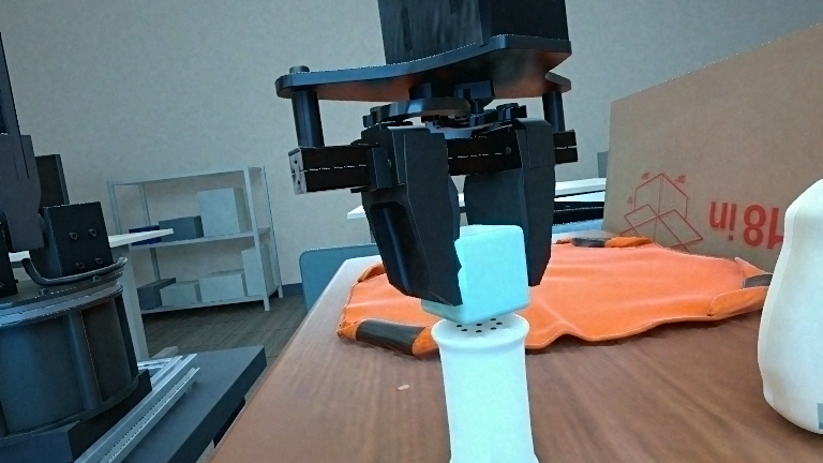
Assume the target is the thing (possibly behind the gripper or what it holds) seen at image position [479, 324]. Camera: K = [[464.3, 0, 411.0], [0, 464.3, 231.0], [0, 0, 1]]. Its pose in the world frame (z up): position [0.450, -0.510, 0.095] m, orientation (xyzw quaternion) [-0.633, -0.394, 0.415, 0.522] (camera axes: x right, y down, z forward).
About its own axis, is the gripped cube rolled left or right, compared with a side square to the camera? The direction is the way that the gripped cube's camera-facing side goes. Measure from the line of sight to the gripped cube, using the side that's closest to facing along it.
right
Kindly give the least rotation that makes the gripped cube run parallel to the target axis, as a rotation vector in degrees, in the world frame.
[0, 1, 0]
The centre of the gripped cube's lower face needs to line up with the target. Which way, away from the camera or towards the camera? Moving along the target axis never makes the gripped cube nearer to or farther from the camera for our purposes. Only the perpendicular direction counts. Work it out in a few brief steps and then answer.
Bottom at x=474, y=310, target at x=479, y=324
Gap along the axis ≈ 4.0 mm
Pushed straight on, it lands at x=475, y=323
Its miss has a component of 1.7 px away from the camera
Scale that way ≈ 1.05 px/mm
Offset = 1.7 / 1.05 = 1.6 mm
Final answer: towards
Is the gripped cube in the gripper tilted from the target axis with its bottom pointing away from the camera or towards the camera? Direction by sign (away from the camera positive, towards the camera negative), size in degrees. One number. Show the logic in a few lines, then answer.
If it were straight, the gripped cube would be seen about 73° from end-on
It's seen about 74° from end-on
Its top leans 74 - 73 = 1° away from the camera, so its bottom points towards the camera
Final answer: -1
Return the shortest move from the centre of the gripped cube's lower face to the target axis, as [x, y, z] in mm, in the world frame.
[1.9, 0.1, 0.0]
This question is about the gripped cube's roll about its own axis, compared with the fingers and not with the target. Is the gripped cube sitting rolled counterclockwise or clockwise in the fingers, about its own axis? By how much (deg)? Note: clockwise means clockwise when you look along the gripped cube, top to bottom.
3° clockwise
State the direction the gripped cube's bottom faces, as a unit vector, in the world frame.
[0.02, 0.00, -1.00]
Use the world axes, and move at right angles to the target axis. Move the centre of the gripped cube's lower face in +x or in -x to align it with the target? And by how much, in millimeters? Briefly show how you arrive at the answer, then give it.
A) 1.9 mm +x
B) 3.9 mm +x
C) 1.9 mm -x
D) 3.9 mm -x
Move right ≈ 0.9 mm, along [0.45, 0.89, 0.00]
Move away from the camera ≈ -1.7 mm, along [-0.89, 0.45, 0.00]
x: 0.9 × 0.45 + -1.7 × -0.89 = 1.9 mm
Final answer: A
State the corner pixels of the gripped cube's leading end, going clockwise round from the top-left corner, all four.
x=420, y=312, x=482, y=295, x=533, y=308, x=464, y=329
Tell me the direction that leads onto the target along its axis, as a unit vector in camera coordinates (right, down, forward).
[0.11, 0.99, 0.11]
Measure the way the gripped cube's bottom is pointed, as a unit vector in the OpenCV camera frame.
[0.12, 0.99, 0.10]
